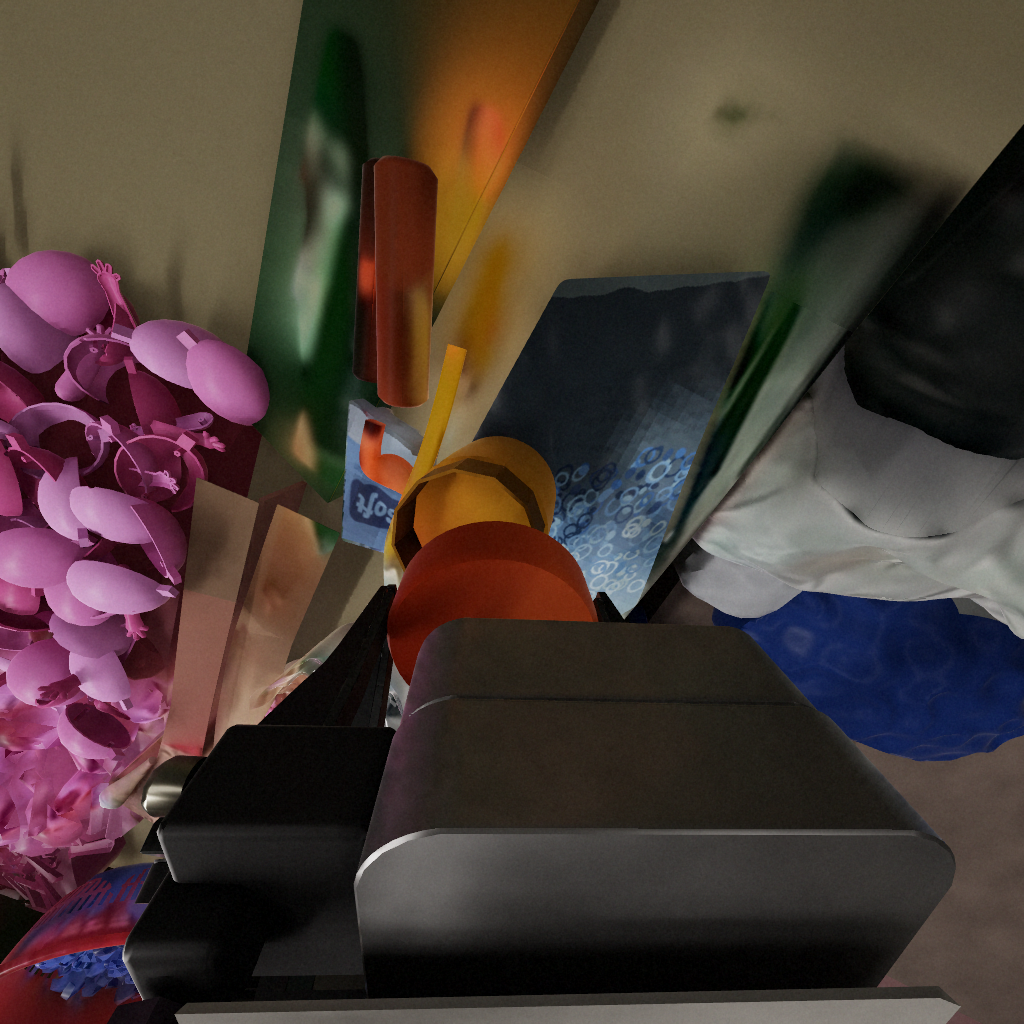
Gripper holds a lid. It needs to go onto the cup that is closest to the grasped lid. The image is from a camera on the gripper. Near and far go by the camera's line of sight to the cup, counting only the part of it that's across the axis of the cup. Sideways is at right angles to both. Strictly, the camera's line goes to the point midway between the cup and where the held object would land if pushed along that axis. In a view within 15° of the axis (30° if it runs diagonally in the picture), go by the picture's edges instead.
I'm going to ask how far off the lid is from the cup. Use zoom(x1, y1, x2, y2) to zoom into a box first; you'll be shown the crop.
zoom(280, 360, 710, 790)
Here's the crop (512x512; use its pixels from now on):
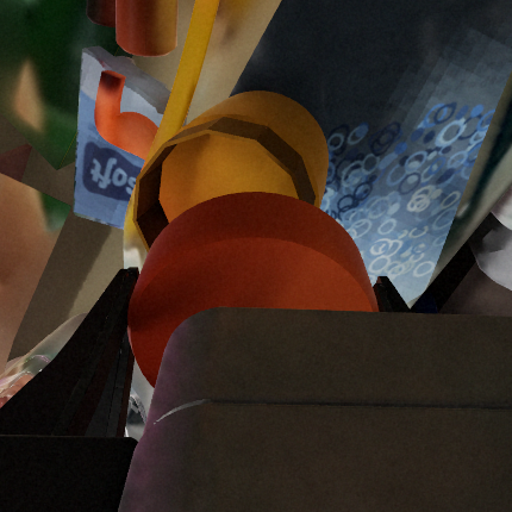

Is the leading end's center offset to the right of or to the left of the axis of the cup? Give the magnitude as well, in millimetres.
21.5 mm right

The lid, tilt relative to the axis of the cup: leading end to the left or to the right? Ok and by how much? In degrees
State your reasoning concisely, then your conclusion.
Leading end at [254, 290]
10 mm back along its center line: [254, 310]
If it were straight, that would be at [248, 308]
The difference has a component of 7.2 px to the right
At about 3.36 px/mm, that's 7.2 / 3.36 = 2.1 mm
Its tail end leans asin(2.1 / 10) = 12° that way, so its leading end points to the left
Final answer: 12 degrees left

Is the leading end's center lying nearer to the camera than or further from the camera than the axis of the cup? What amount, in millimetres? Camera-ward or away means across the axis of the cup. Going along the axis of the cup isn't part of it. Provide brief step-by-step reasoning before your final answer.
Leading end at [254, 290], cup at [218, 219]
Gap along the axis ≈ 18.6 mm
Pushed straight on, it lands at [265, 262]
Its miss has a component of 16.3 px further from the camera
Scale that way ≈ 2.53 px/mm
Offset = 16.3 / 2.53 = 6.4 mm
Final answer: 6.4 mm further

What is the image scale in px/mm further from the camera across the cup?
2.6

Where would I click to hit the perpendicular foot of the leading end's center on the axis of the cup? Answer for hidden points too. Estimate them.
[202, 242]
